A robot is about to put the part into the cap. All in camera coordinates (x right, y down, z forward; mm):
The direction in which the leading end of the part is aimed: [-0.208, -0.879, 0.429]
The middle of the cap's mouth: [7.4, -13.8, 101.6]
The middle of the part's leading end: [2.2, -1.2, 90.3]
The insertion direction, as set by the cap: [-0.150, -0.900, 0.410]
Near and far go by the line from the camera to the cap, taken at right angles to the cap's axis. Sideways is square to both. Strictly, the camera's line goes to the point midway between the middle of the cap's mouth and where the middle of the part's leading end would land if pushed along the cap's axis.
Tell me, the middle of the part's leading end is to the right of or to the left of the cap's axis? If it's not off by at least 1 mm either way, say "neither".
Left
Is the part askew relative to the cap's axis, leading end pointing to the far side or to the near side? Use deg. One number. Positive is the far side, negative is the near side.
1.0
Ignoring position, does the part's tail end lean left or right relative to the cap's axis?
Right
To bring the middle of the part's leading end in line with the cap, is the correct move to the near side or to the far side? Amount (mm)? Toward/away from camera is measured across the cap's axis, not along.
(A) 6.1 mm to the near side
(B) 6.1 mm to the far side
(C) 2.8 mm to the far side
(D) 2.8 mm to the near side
B
